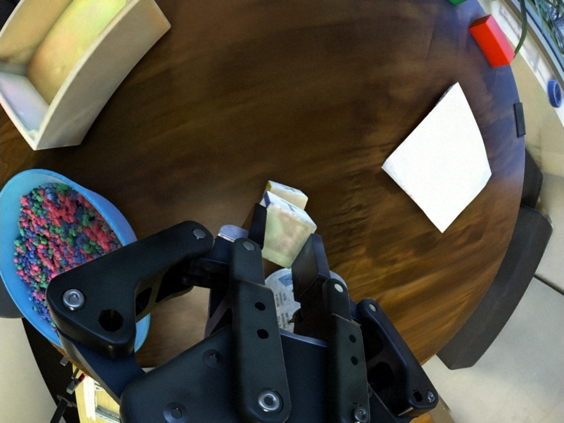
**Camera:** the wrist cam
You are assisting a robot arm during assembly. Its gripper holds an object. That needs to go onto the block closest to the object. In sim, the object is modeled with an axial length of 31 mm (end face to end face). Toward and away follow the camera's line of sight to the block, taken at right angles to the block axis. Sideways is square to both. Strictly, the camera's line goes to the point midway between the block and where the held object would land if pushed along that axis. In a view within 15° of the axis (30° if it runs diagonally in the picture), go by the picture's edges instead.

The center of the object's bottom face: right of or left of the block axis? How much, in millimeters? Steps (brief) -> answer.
Leading end at (275, 220), block at (283, 210)
Gap along the axis ≈ 21.9 mm
Pushed straight on, it lands at (271, 211)
Its miss has a component of 11.4 px left
Scale that way ≈ 1.36 px/mm
Offset = 11.4 / 1.36 = 8.4 mm
Final answer: 8.4 mm left

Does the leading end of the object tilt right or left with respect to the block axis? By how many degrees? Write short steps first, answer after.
Leading end at (275, 220)
30 mm back along its center line: (281, 237)
If it were straight, that would be at (281, 237)
The difference has a component of 0.4 px left
At about 1.85 px/mm, that's 0.4 / 1.85 = 0.2 mm
Its rear end leans asin(0.2 / 30) = 0° that way
Final answer: 0°

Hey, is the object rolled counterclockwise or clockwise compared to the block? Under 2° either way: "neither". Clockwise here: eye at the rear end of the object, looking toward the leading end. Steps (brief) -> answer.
Across its leading end, its midline runs from (264, 239) to (286, 200)
Matched to the block, that would run from (268, 240) to (282, 199)
So it's rolled about 11° clockwise
Final answer: Clockwise

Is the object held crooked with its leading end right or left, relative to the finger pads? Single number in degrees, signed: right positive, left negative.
0

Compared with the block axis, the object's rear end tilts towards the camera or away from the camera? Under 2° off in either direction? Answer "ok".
ok

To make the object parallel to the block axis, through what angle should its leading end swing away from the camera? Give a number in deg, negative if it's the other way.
0

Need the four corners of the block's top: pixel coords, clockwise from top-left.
(271, 185), (309, 197), (295, 233), (258, 223)

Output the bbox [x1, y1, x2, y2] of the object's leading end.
[244, 189, 305, 248]

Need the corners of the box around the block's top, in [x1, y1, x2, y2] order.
[258, 185, 309, 233]

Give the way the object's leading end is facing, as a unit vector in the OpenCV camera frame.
[-0.13, -0.27, 0.95]

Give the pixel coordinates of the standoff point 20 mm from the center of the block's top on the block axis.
(288, 218)
